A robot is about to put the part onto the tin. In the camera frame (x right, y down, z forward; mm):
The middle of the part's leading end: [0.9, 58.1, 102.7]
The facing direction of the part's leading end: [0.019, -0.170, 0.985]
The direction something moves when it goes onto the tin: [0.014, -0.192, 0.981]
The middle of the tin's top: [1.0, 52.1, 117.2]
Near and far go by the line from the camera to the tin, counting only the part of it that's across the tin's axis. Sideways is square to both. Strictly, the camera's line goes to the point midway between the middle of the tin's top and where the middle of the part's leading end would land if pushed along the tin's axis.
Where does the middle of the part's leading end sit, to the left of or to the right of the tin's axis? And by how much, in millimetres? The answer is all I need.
Right, 0.2 mm
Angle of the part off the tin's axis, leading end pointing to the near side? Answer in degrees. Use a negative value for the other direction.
-1
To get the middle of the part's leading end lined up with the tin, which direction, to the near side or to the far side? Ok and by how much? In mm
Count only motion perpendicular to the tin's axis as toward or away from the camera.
Near side, 3.2 mm
